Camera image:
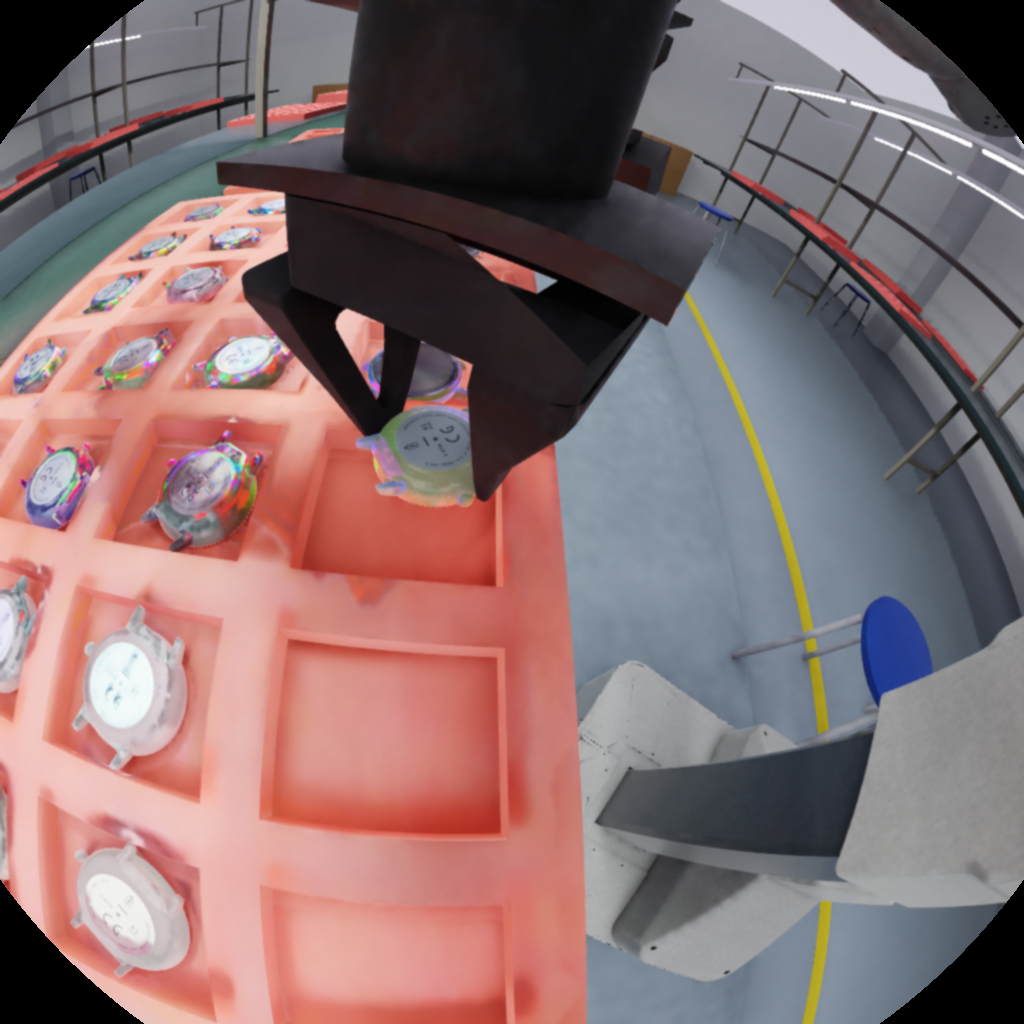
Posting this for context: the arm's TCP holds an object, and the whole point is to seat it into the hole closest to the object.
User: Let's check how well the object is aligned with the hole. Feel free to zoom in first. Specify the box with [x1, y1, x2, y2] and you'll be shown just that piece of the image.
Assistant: [110, 220, 610, 720]
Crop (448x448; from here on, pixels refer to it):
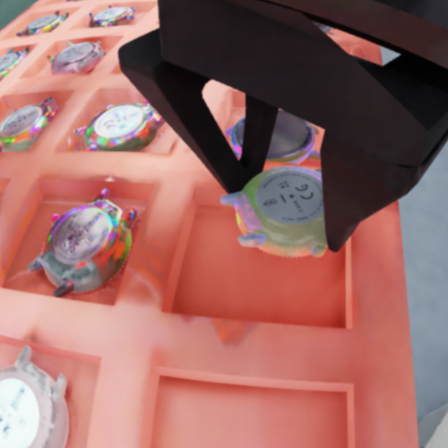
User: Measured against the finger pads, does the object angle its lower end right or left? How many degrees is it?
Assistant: right, 0.2°
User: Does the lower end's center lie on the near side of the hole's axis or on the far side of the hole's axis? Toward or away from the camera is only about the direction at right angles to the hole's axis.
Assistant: far side
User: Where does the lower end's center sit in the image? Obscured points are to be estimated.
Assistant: (290, 214)
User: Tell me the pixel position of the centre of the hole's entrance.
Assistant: (263, 250)
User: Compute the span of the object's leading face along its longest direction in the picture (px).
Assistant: 107 px
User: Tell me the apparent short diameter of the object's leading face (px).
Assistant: 82 px
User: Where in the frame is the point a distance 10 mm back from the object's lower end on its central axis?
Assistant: (292, 197)
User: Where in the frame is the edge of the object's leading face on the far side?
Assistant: (292, 177)
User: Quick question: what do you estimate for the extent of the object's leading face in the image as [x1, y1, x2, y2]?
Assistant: [237, 177, 343, 259]
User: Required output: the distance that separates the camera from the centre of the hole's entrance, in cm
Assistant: 14.8 cm
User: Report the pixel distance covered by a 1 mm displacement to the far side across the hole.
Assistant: 2.2
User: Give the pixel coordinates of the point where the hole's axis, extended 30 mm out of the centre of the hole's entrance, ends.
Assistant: (264, 197)
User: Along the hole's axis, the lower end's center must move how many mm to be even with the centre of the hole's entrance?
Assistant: 3.0 mm
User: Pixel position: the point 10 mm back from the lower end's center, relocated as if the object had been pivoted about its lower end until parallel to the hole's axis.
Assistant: (292, 198)
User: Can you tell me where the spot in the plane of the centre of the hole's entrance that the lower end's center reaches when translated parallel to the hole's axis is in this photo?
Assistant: (290, 219)
